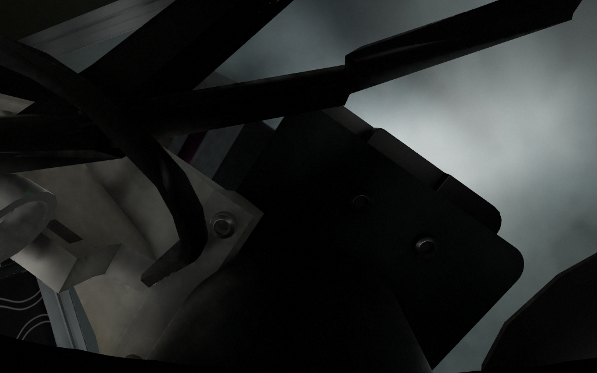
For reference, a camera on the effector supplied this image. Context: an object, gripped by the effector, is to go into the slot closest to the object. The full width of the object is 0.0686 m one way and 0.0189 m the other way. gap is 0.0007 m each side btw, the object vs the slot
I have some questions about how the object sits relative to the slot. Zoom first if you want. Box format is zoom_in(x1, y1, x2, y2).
zoom_in(110, 0, 430, 320)
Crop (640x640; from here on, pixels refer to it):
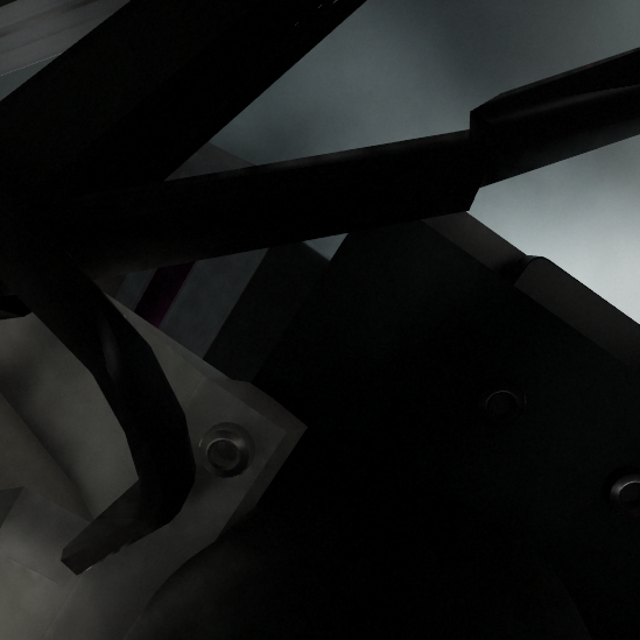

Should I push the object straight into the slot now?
No. Swing the object's back end 4° further from the camera, pivoting on its leading end. Move the object 15.0 mm toward the bottom of the picture and 21.1 mm further from the camera. Then push it straight in.
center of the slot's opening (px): [143, 325]
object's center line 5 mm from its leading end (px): [243, 339]
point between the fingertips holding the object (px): [379, 437]
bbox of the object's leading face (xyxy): [159, 228, 299, 422]
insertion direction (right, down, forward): [-0.81, -0.58, 0.08]
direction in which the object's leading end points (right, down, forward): [-0.80, -0.58, 0.15]
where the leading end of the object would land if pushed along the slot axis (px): [148, 269]
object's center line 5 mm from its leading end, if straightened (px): [243, 339]
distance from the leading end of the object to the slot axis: 25.9 mm
